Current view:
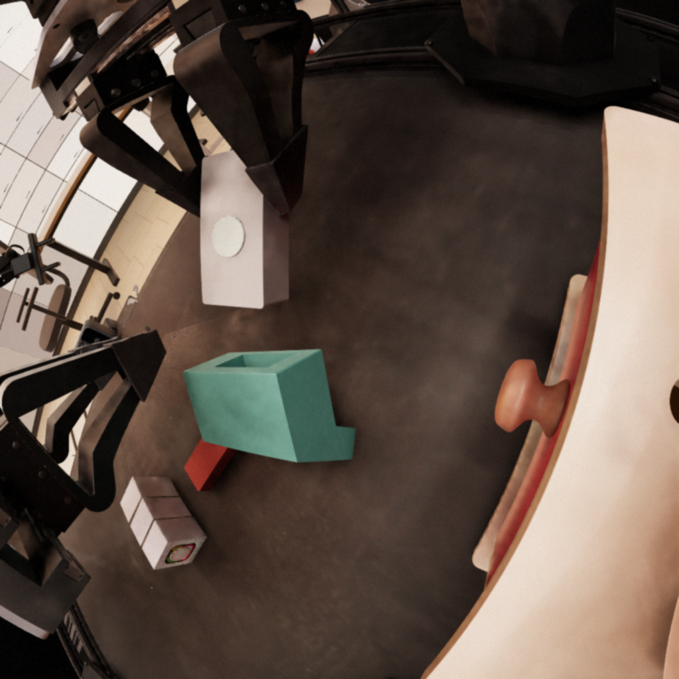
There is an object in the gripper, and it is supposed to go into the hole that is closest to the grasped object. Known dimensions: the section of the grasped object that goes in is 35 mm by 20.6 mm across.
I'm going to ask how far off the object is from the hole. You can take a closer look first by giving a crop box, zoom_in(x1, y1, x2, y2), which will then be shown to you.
zoom_in(80, 90, 410, 420)
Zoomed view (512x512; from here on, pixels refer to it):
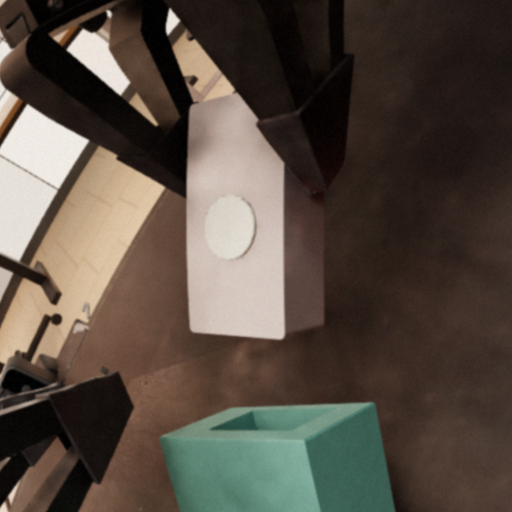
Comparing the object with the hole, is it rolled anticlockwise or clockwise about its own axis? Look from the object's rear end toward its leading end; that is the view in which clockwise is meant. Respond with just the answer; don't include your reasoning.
anticlockwise
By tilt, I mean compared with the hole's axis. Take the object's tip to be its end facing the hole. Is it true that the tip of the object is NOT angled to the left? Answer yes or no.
no
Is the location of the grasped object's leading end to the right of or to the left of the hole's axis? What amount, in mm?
right, 1 mm
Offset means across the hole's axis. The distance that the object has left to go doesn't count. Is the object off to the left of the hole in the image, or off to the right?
It's off to the right.
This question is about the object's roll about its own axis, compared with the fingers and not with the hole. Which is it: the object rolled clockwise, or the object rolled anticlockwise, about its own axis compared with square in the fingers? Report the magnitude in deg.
anticlockwise, 4°
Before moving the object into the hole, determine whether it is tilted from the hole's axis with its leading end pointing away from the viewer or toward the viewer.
away
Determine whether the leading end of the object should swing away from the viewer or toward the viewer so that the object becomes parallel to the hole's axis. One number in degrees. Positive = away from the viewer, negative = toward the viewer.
-7
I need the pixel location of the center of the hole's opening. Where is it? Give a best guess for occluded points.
[269, 419]
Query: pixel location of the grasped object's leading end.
[256, 330]
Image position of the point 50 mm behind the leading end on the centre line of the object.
[255, 159]
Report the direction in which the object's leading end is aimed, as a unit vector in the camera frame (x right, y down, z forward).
[-0.02, 0.96, 0.27]
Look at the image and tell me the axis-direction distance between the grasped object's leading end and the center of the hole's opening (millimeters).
27 mm
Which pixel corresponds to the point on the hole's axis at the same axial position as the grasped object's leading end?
[251, 331]
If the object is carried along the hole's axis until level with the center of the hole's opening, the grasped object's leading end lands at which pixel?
[274, 419]
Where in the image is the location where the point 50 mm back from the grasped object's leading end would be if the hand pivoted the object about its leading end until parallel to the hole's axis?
[229, 166]
